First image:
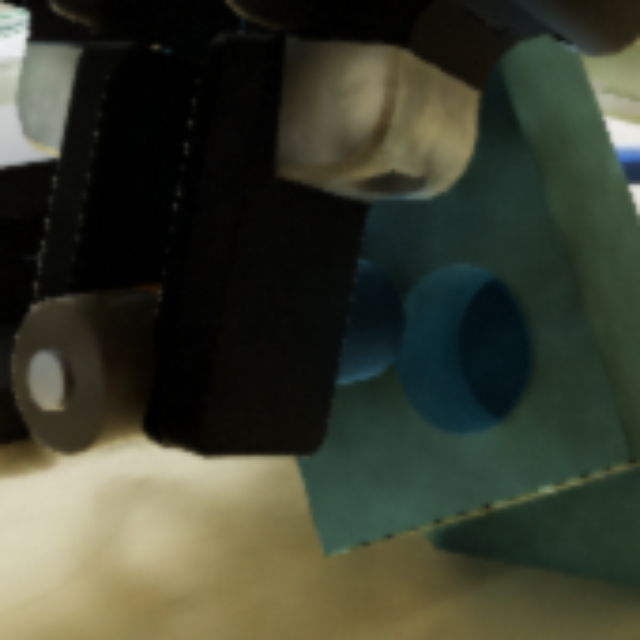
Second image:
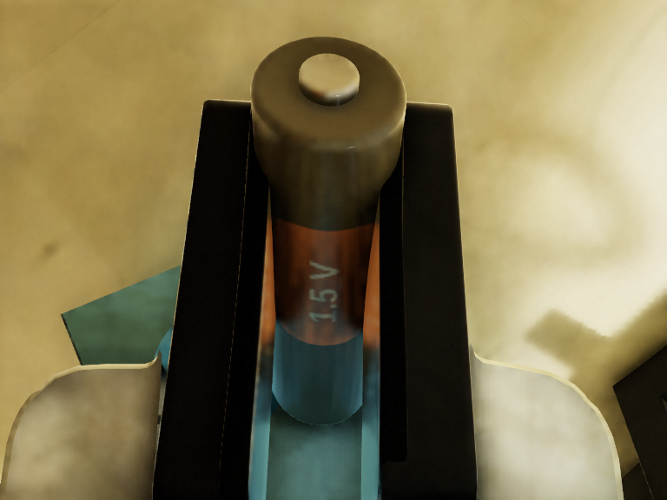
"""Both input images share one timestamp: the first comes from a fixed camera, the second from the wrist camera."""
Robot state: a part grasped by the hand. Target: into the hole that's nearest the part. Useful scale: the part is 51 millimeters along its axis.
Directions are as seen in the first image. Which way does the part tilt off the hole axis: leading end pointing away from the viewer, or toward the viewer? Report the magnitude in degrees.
toward, 1°
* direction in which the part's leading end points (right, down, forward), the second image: [-0.05, 0.61, 0.79]
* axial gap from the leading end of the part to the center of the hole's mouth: 0.5 mm
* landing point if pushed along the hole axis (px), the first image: x=366, y=317
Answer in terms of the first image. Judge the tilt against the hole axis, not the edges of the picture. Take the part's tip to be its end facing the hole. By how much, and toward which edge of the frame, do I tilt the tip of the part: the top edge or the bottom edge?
4° toward the bottom edge
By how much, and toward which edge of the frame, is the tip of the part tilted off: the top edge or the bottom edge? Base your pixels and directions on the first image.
4° toward the top edge
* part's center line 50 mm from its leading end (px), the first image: x=41, y=358
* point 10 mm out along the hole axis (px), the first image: x=414, y=351
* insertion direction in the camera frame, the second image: [-0.05, 0.55, 0.83]
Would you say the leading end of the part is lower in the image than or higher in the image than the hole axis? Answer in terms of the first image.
higher
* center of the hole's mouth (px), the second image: x=221, y=368
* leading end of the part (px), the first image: x=364, y=317
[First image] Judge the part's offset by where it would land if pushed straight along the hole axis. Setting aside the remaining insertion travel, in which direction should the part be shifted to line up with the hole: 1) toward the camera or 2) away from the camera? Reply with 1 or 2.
1
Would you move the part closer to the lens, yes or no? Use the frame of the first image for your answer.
Yes
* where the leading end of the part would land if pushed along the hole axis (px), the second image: x=319, y=381
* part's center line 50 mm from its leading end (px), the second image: x=343, y=92
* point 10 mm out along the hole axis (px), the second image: x=215, y=334
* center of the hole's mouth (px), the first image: x=460, y=349
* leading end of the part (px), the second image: x=319, y=379
